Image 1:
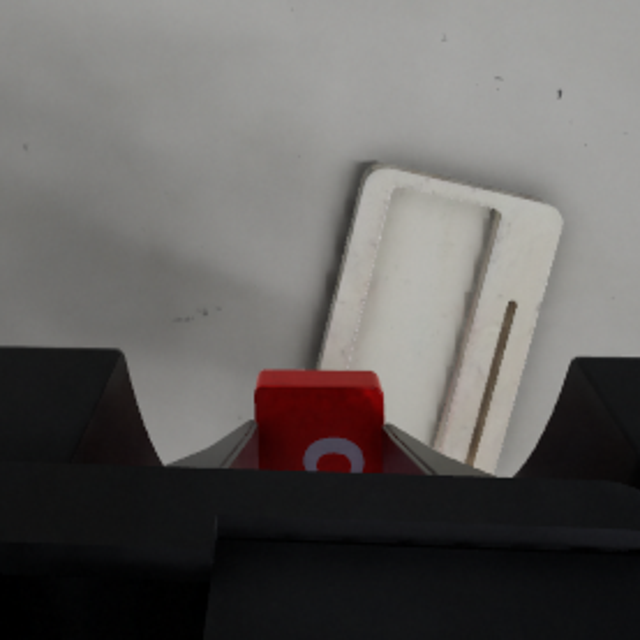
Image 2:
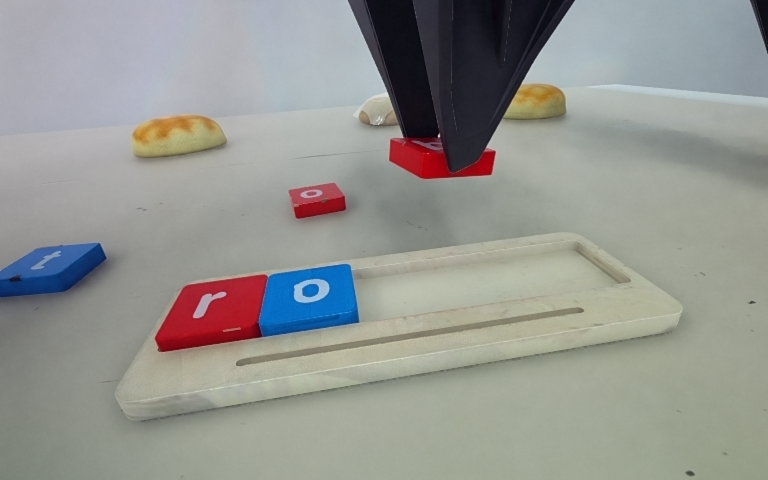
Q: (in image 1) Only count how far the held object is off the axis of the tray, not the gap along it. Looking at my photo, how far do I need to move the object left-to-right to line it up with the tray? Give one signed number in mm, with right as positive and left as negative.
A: +28.4 mm
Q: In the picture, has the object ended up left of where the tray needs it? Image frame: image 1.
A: Yes
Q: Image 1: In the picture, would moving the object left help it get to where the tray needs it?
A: No
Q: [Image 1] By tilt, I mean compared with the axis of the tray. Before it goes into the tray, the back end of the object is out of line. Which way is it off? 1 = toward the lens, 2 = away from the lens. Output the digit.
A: 1
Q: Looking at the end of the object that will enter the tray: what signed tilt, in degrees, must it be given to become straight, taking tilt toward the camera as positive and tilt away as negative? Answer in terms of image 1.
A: 7.1°
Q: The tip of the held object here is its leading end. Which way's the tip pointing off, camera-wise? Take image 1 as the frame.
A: Away from the camera.
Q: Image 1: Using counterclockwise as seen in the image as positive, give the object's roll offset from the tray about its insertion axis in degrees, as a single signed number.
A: 14.0
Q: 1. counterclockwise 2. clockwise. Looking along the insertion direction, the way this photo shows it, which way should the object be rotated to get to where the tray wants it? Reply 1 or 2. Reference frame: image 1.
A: 2
